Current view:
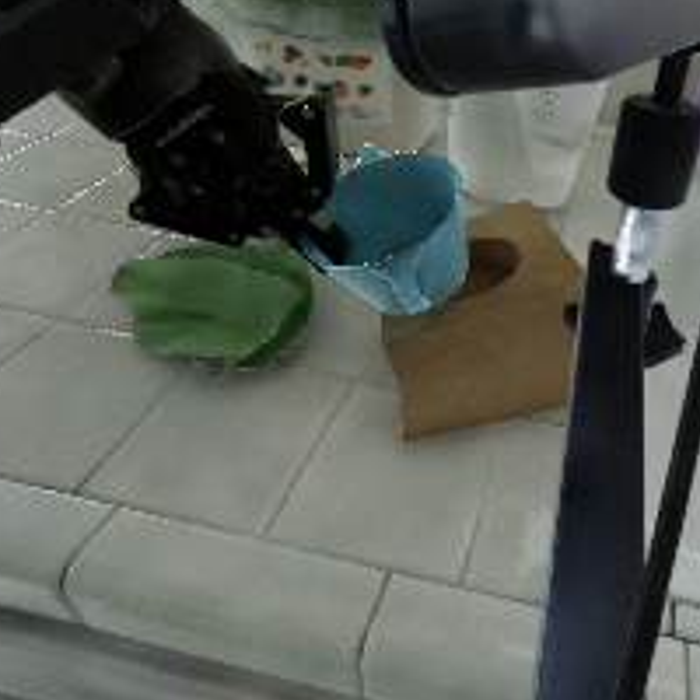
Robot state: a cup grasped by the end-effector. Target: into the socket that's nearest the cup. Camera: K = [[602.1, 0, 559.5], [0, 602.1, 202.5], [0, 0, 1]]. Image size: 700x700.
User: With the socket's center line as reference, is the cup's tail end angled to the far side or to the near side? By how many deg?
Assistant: near side, 17°

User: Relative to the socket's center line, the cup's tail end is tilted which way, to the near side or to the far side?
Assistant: near side

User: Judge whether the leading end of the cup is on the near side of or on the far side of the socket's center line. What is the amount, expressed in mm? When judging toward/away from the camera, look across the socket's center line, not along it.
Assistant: Unclear from this view: somewhere between 11.0 mm to the near side and 11.0 mm to the far side. I'd look again from closer, or from another side.

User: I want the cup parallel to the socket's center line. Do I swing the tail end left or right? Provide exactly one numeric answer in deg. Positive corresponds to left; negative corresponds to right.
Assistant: -6
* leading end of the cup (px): (419, 274)
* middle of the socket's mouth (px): (464, 267)
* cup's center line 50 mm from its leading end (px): (389, 222)
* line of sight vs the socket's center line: 62°
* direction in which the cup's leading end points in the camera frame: [0.21, 0.71, 0.68]

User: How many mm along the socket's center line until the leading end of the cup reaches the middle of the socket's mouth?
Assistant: Unclear at this size: roughly 0 to 26 mm. A closer look would settle it.
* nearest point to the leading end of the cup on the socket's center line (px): (460, 255)
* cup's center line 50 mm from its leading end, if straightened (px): (395, 207)
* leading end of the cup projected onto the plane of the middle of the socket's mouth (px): (424, 286)
